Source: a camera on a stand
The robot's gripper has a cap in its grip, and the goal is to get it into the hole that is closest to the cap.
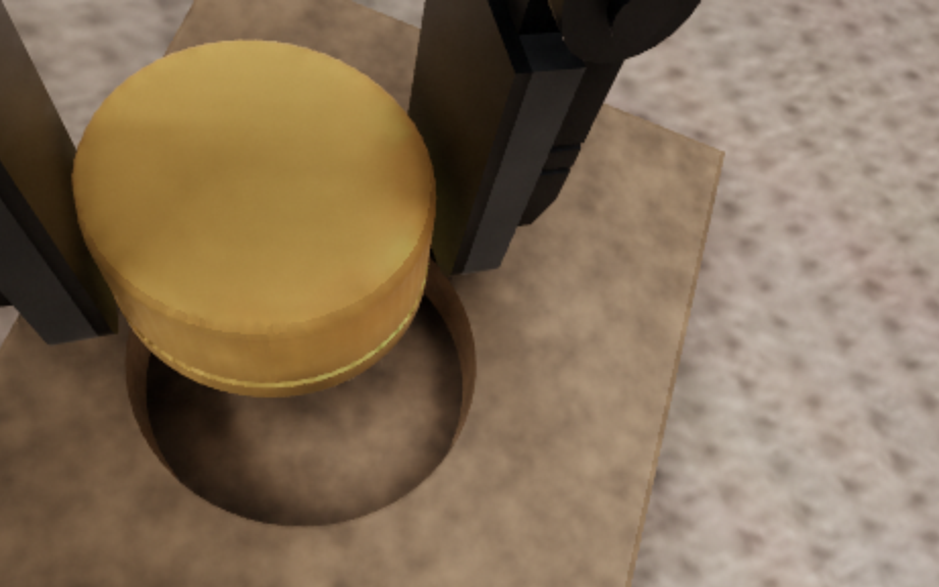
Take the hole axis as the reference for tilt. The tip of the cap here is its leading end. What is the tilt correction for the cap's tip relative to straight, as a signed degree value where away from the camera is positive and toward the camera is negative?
+4.4°
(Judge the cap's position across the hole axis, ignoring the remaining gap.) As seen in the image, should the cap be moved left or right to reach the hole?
Right
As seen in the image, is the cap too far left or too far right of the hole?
Too far left
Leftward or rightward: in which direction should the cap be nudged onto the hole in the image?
Rightward
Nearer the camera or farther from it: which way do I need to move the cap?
Nearer the camera.
